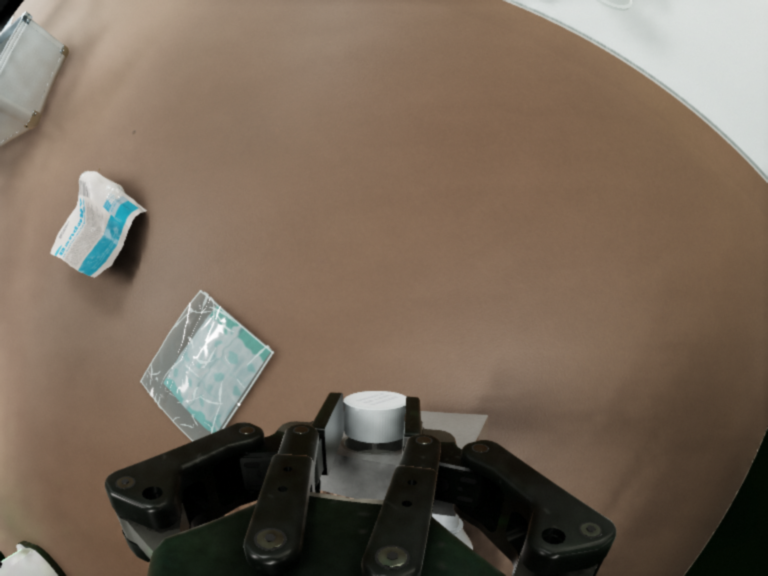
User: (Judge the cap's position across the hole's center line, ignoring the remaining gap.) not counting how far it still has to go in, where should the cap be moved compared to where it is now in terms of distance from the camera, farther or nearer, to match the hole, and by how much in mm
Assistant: farther, 8.5 mm
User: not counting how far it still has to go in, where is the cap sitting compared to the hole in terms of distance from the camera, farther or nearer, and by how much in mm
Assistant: nearer, 8.5 mm
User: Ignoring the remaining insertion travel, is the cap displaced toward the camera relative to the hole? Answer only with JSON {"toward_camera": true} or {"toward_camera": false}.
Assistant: {"toward_camera": true}
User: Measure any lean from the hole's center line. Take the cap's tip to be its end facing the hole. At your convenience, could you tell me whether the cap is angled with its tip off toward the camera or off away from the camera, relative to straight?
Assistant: Away
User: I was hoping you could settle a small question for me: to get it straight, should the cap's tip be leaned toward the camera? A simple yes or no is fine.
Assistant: Yes
